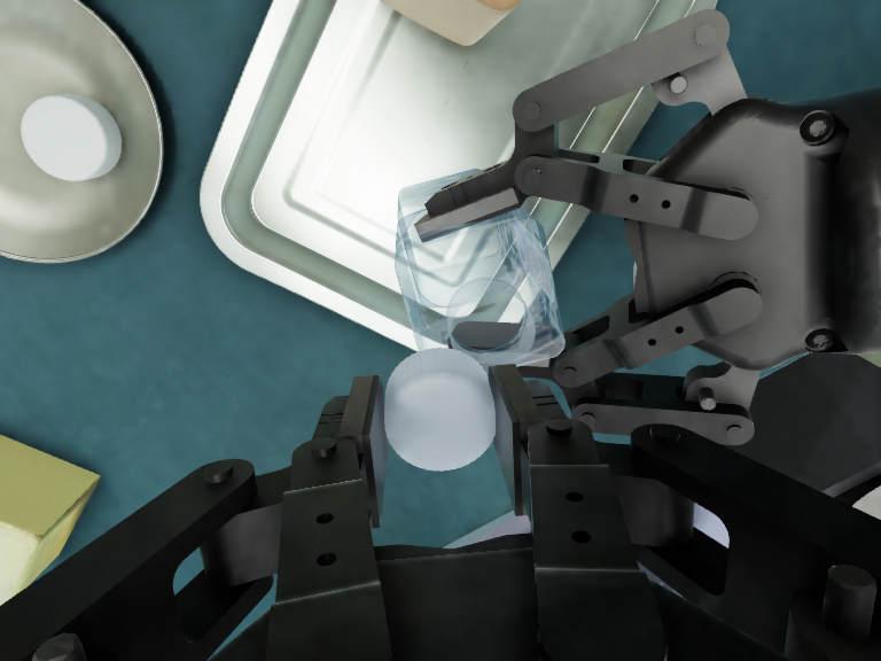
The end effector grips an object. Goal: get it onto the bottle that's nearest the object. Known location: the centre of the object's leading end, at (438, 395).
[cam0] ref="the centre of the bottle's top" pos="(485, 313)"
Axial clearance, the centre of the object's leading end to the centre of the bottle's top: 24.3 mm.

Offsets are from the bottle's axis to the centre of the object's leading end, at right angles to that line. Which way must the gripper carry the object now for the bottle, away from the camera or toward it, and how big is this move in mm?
Toward the camera, 11.4 mm.
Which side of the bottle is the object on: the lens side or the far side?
the far side
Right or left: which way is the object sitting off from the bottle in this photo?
left
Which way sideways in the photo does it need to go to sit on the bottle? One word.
right
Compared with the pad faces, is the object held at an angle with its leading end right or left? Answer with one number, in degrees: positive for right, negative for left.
0
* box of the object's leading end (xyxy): [385, 346, 491, 441]
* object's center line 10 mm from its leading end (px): (440, 413)
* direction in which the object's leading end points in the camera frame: [-0.05, -0.37, 0.93]
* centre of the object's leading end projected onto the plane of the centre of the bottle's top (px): (434, 360)
